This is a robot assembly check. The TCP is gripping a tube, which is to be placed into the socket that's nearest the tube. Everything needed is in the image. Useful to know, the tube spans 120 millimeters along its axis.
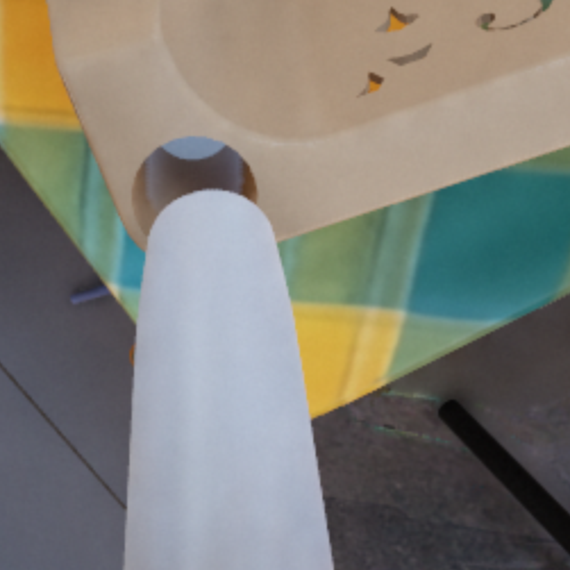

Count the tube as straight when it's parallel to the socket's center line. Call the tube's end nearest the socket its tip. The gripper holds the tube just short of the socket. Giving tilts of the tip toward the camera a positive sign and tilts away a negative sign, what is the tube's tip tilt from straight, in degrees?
+4.2°

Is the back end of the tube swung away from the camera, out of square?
Yes

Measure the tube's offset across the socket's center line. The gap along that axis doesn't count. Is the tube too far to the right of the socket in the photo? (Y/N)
Y

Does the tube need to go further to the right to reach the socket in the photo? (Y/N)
N

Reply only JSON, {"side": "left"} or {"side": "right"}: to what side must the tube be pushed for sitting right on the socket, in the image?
{"side": "left"}
